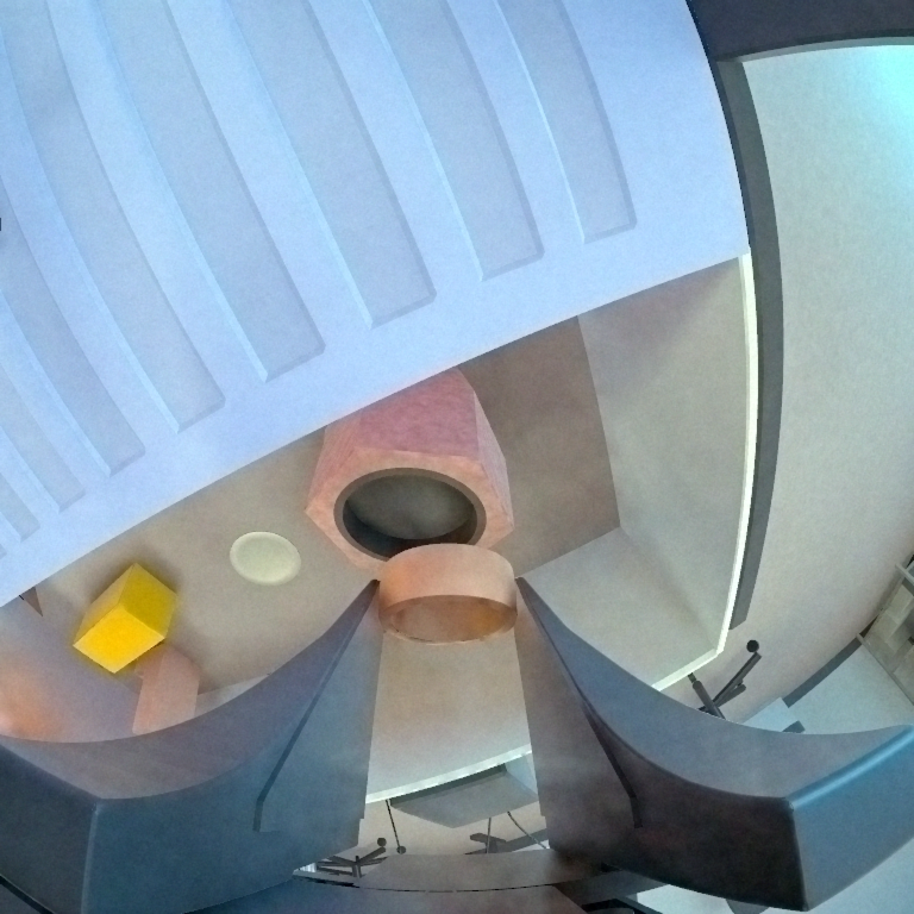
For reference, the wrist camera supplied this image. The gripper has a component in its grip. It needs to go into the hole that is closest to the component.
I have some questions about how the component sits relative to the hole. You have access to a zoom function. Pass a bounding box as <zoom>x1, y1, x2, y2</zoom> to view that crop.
<zoom>300, 430, 640, 770</zoom>
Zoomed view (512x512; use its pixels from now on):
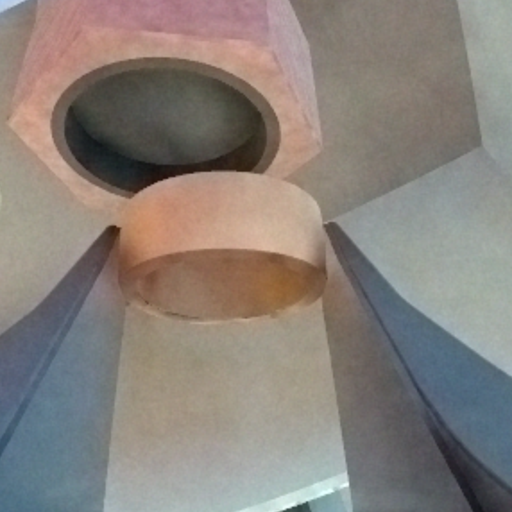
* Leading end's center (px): (221, 221)
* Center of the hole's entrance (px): (165, 140)
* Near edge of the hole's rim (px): (163, 67)
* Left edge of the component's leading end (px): (122, 219)
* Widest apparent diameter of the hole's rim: 203 px
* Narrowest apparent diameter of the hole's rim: 129 px
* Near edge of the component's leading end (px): (227, 169)
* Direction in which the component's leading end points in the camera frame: [-0.02, -0.73, 0.68]
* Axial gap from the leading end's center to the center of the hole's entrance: 13 mm
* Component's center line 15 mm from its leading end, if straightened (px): (222, 286)
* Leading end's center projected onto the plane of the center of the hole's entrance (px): (221, 171)
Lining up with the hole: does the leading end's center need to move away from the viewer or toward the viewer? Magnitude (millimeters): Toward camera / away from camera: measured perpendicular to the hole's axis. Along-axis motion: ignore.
Toward, 10 mm
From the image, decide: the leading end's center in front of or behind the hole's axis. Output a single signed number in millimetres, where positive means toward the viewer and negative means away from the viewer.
-10
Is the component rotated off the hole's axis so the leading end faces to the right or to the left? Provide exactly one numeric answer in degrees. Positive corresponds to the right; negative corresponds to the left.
-1
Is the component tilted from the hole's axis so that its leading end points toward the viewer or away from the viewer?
Toward
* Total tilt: 5°
